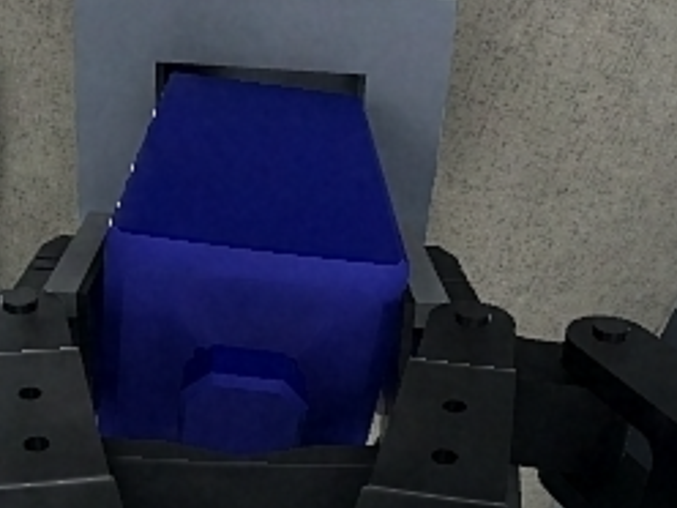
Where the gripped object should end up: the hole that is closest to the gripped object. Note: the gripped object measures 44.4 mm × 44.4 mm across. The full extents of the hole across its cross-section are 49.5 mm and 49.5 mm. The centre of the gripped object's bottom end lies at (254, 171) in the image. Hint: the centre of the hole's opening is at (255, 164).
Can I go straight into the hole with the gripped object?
Not yet. Turn the gripped object 4 deg counterclockwise, as seen from its back end. Then guide it straight in.
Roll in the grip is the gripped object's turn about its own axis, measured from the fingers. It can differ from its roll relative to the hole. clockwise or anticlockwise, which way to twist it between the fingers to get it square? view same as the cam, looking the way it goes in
anticlockwise
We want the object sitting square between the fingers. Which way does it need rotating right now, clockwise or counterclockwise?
It needs rotating counterclockwise, by 6°.
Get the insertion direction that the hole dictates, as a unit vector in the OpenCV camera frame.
[0.02, -0.29, 0.96]
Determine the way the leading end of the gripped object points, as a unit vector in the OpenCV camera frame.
[0.01, -0.26, 0.96]
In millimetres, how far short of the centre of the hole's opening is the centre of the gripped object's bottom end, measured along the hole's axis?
5.7 mm
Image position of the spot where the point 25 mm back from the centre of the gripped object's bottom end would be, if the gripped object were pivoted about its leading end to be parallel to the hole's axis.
(249, 223)
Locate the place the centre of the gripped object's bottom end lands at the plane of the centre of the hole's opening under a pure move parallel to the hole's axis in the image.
(255, 161)
